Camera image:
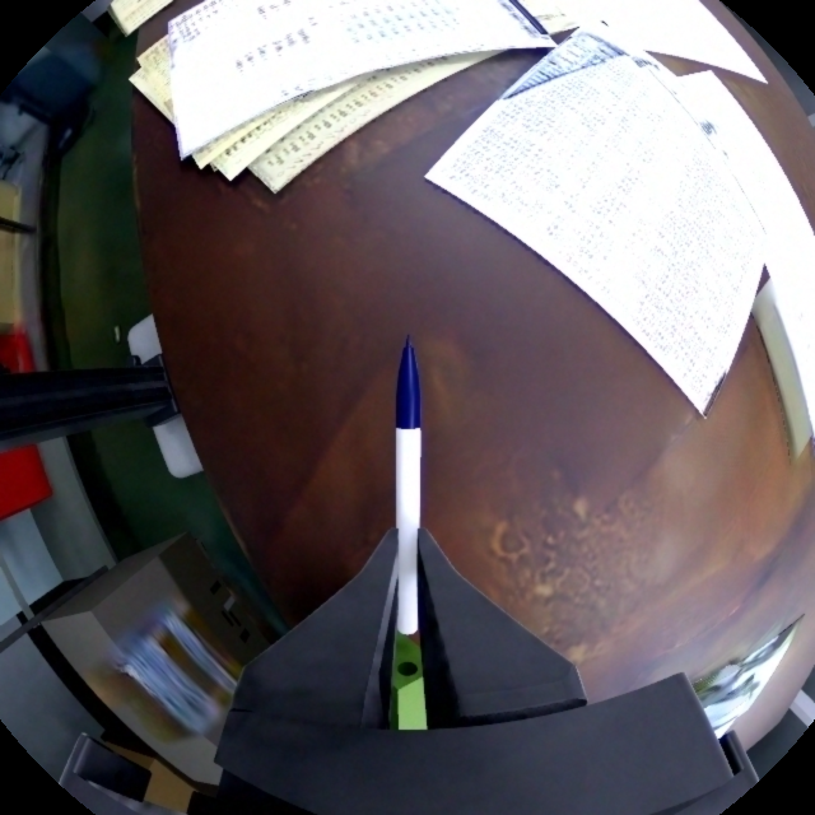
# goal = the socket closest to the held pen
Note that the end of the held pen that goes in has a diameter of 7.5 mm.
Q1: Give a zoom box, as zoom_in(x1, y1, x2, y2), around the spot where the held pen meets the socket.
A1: zoom_in(320, 540, 480, 700)
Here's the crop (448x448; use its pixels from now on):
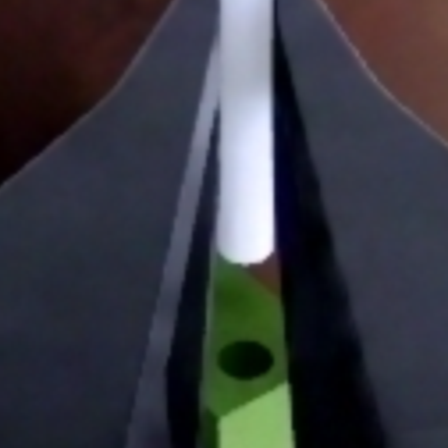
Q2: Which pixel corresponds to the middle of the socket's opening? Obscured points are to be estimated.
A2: (245, 359)
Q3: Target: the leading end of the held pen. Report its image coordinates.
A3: (245, 246)
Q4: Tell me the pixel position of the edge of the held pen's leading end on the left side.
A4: (218, 245)
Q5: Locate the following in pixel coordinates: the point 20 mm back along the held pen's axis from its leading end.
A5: (245, 136)
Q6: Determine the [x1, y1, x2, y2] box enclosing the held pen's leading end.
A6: [218, 228, 273, 264]
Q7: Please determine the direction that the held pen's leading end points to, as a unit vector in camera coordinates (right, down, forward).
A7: [0.00, 0.99, 0.13]
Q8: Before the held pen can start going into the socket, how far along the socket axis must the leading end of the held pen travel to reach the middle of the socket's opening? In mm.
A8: 23.5 mm
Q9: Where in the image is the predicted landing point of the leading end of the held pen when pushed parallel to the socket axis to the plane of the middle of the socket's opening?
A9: (244, 352)
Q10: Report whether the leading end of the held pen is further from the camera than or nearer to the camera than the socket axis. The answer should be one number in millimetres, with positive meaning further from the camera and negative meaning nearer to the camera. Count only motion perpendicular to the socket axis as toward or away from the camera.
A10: 1.6
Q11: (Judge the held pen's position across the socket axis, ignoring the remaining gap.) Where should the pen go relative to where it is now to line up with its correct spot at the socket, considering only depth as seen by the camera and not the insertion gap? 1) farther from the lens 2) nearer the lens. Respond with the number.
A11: 2
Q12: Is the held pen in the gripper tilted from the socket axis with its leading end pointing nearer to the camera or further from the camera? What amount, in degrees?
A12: 1° further
